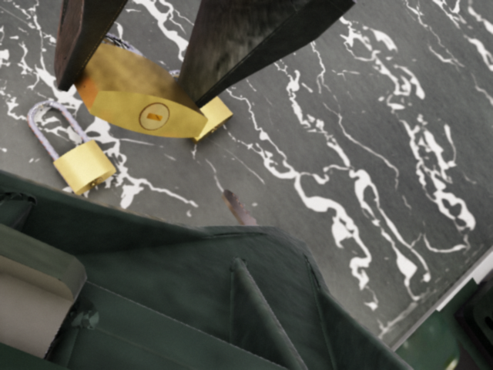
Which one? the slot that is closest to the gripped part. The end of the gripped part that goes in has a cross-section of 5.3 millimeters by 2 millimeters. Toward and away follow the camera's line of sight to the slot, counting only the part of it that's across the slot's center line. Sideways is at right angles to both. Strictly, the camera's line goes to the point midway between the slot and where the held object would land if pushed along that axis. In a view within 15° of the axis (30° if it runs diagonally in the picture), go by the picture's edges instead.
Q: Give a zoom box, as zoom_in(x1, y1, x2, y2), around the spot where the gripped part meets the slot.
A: zoom_in(110, 70, 270, 230)
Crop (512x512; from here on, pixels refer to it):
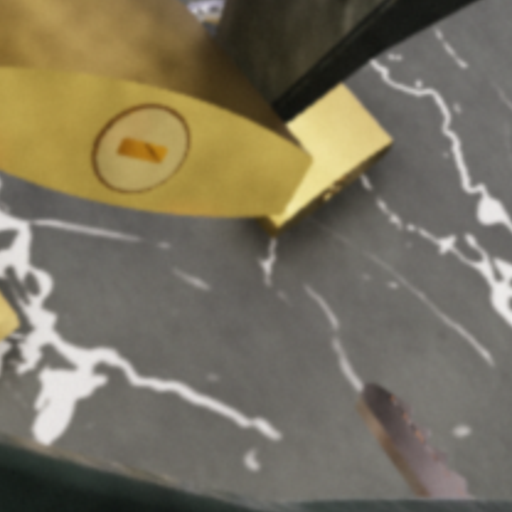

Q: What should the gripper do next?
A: Tilt the gripped part's tail end 2° further from the camera, pivoting on its leading end. Twist it 14° clockwise, as seen from its tail end. Shift the gripped part 4.0 mm to the left and 4.2 mm nearer to the camera. Then push it straight in.

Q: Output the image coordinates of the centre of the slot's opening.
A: (142, 150)

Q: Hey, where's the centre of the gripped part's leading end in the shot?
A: (365, 389)

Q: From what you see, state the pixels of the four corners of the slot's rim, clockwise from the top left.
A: (123, 136), (169, 147), (161, 164), (114, 154)

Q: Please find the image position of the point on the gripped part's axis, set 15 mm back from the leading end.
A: (439, 491)

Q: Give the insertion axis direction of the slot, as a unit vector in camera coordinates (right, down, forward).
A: [-0.52, -0.63, 0.58]

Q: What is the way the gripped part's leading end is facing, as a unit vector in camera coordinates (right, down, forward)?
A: [-0.49, -0.62, 0.61]

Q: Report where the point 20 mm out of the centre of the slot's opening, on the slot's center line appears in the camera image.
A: (216, 254)

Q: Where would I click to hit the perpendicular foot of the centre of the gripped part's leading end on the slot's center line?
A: (317, 393)

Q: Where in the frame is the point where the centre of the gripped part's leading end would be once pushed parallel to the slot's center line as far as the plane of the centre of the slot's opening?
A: (187, 152)
